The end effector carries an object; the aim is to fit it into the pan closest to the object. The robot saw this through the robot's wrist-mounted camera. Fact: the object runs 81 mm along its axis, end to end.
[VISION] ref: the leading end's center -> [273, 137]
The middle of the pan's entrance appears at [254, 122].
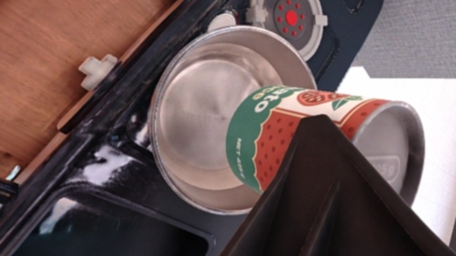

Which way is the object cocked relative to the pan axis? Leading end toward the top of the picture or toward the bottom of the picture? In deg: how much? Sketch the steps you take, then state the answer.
Leading end at [273, 137]
50 mm back along its center line: [333, 159]
If it were straight, that would be at [333, 153]
The difference has a component of 5.8 px toward the bottom of the picture
At about 2.03 px/mm, that's 5.8 / 2.03 = 2.9 mm
Its back end leans asin(2.9 / 50) = 3° that way, so its leading end points toward the top of the picture
Answer: up, 3°
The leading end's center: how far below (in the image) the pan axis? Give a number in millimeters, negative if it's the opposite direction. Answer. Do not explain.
6.3
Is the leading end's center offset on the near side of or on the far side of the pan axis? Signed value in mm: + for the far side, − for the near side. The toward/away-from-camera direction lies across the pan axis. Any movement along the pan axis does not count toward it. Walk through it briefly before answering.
Leading end at [273, 137], pan at [254, 122]
Gap along the axis ≈ 12.3 mm
Pushed straight in, it lands at [262, 134]
Its miss has a component of 10.7 px to the far side
Scale that way ≈ 1.3 px/mm
Offset = 10.7 / 1.3 = 8.2 mm
Answer: 8.2
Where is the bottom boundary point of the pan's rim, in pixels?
[232, 211]
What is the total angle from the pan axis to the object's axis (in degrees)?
3°
